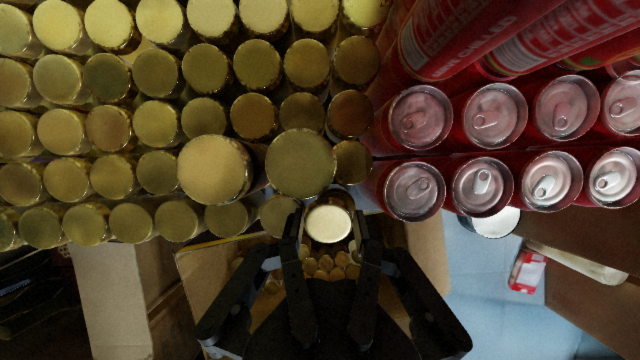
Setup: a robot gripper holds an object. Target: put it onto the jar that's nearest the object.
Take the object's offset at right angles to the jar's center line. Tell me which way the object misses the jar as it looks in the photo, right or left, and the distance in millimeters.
Left, 11 millimeters
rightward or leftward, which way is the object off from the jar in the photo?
leftward
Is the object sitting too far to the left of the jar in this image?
Yes
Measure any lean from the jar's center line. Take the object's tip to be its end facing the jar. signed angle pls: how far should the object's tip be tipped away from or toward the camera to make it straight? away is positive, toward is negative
+17°
